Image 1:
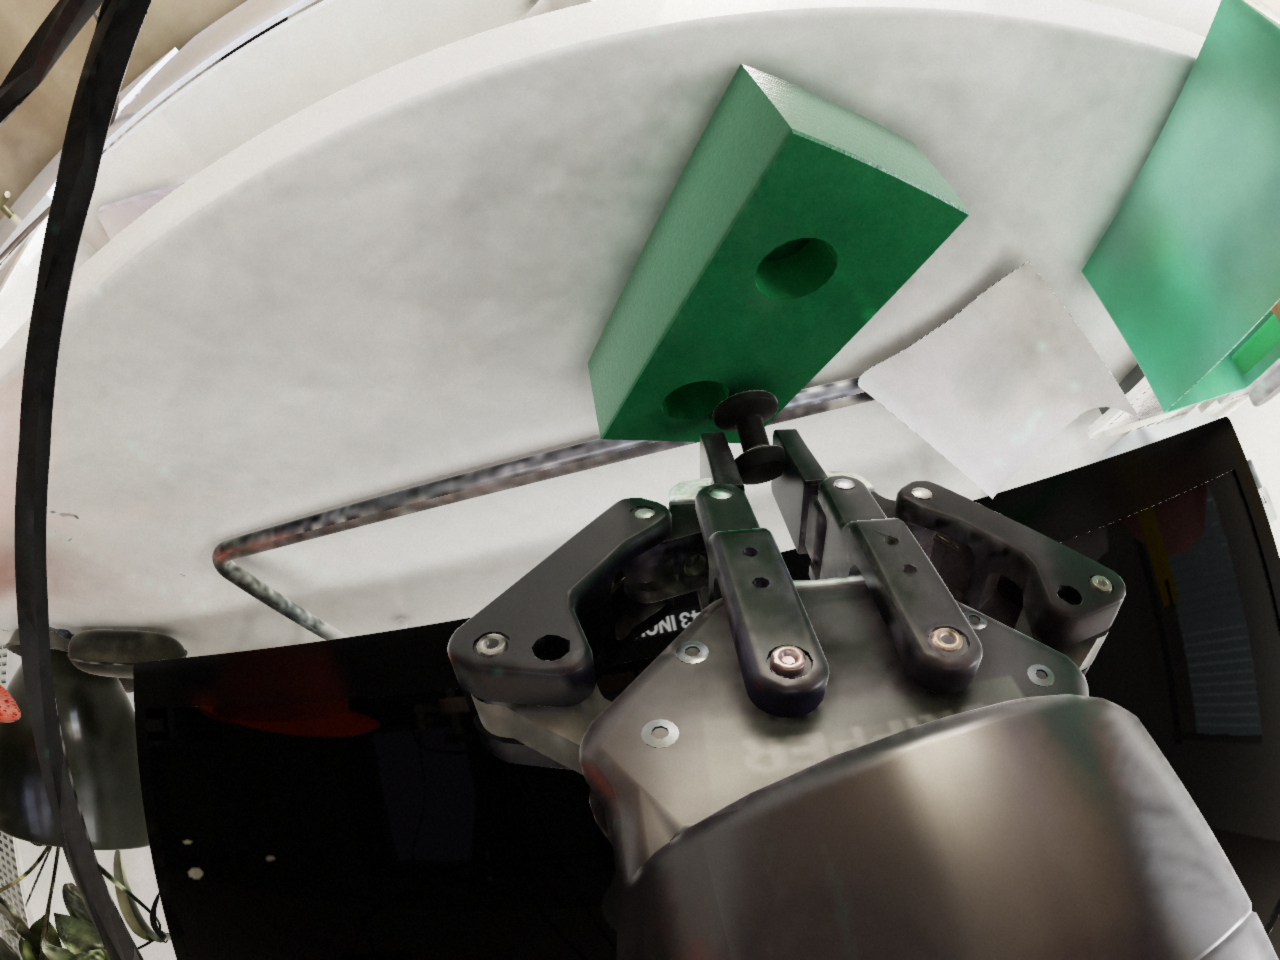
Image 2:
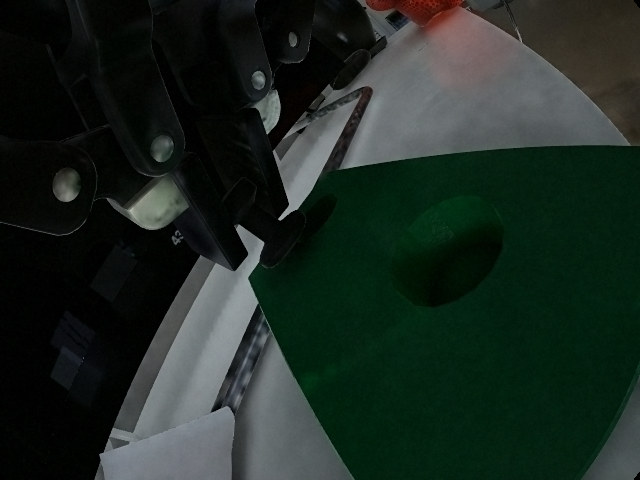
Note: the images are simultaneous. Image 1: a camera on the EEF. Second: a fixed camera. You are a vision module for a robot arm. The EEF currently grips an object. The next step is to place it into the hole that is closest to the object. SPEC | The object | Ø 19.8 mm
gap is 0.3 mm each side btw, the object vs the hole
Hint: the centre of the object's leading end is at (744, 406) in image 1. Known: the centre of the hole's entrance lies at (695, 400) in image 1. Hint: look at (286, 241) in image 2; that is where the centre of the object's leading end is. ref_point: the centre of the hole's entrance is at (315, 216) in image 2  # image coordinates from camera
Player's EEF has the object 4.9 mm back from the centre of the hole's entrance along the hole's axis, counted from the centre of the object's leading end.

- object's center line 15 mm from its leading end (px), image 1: (757, 451)
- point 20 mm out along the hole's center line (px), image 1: (711, 460)
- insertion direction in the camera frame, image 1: [-0.18, -0.89, 0.41]
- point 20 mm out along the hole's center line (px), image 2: (268, 178)
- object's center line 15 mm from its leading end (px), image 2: (245, 212)
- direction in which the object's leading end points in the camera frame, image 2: [0.75, 0.56, 0.35]
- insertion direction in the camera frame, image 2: [0.72, 0.57, 0.39]
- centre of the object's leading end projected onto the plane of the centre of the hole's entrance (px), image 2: (298, 250)
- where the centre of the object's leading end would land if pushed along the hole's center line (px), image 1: (739, 393)
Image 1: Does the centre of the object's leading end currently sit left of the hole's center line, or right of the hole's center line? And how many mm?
13.4 mm right
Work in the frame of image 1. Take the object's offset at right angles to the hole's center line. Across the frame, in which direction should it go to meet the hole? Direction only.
left
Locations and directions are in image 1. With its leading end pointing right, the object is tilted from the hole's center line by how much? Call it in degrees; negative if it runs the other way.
0.8
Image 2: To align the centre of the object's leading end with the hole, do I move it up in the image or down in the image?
up
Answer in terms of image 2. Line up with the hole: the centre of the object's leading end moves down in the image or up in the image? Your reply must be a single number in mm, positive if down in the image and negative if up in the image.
-11.9
